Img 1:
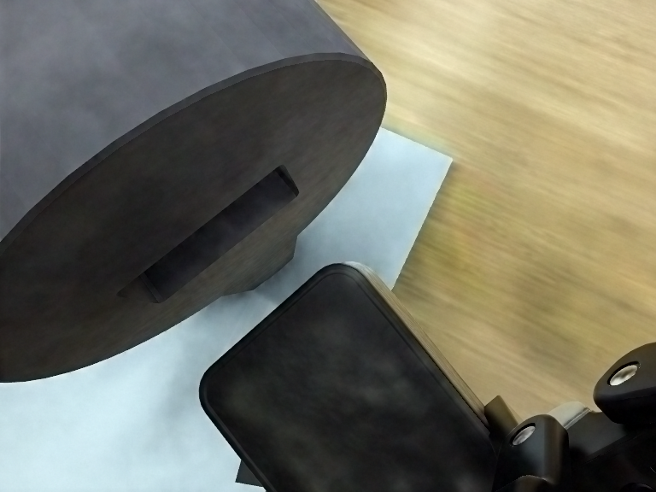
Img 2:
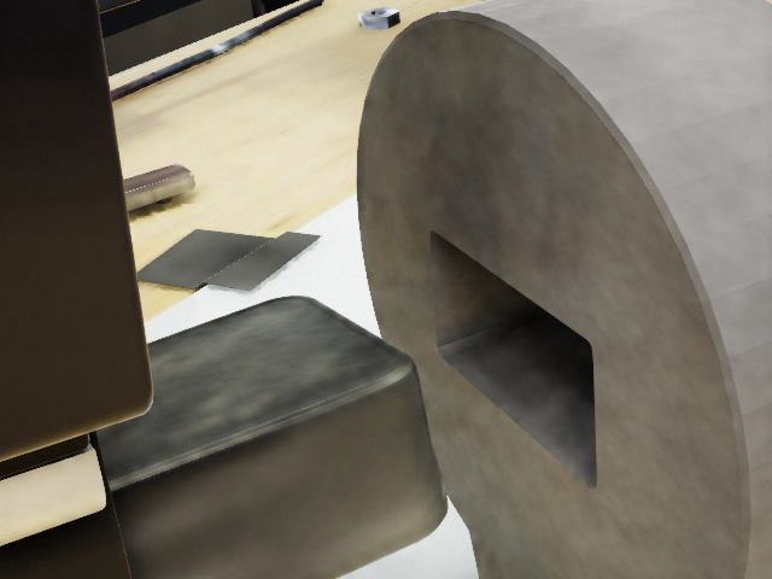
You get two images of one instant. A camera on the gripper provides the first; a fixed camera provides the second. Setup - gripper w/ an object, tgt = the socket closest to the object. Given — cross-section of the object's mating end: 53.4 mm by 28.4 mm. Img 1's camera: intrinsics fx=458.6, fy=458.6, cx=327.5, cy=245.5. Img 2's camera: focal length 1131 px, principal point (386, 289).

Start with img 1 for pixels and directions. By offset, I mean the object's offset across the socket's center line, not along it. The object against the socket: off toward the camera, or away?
toward the camera
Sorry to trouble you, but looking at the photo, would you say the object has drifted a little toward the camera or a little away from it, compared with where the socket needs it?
toward
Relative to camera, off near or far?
Near
